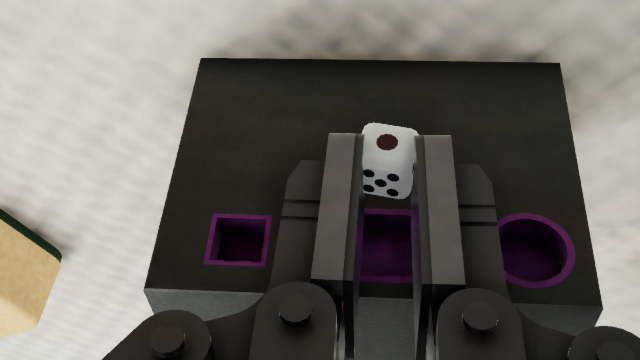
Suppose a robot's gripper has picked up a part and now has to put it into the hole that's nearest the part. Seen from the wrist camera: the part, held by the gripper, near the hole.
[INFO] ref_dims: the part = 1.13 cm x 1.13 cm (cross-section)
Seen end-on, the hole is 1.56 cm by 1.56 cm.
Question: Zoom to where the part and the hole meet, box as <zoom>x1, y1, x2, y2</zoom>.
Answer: <zoom>290, 110, 500, 320</zoom>
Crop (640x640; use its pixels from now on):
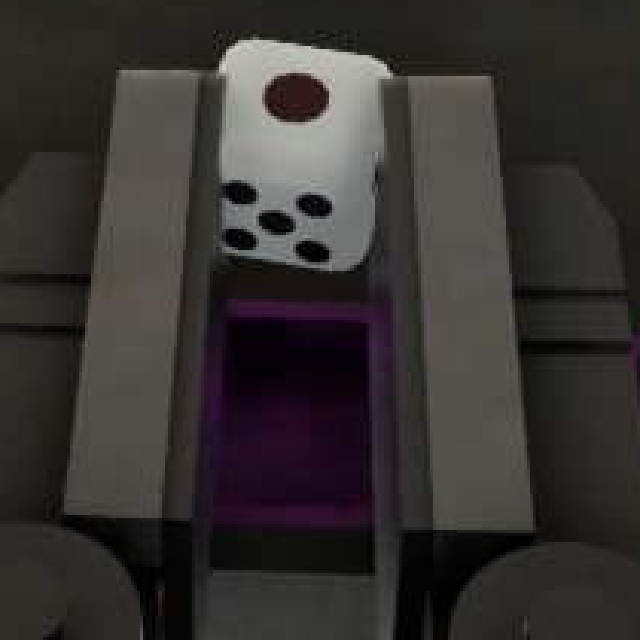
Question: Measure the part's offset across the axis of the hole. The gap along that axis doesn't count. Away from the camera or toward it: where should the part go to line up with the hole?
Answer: Toward it
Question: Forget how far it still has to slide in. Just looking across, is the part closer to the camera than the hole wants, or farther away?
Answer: farther away
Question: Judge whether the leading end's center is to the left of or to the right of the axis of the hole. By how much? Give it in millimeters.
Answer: 0.5 mm right
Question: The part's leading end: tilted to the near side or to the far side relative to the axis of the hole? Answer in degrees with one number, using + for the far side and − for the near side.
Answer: 0.5
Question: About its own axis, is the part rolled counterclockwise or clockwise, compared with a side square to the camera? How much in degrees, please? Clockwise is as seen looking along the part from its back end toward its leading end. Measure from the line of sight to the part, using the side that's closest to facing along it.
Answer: 10.7° clockwise
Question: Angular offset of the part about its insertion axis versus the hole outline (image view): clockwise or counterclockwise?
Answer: clockwise
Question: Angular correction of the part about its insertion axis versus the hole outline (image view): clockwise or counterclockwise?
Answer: counterclockwise
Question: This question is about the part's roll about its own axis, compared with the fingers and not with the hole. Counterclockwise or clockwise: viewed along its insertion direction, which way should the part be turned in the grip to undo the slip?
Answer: It should be turned counterclockwise in the grip.
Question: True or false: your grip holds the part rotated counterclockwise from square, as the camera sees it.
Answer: False
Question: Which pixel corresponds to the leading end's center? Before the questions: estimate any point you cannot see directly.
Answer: (293,209)
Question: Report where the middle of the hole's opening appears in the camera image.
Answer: (279,408)
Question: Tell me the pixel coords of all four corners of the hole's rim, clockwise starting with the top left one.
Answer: (173,314), (390,321), (392,509), (161,500)
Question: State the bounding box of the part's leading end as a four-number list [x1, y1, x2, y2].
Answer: [193, 133, 390, 288]
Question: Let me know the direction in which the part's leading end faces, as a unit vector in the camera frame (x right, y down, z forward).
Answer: [0.05, 0.61, 0.79]
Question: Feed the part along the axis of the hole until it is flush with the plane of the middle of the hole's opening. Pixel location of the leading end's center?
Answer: (288,345)
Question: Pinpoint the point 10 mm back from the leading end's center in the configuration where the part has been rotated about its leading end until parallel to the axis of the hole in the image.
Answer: (296,109)
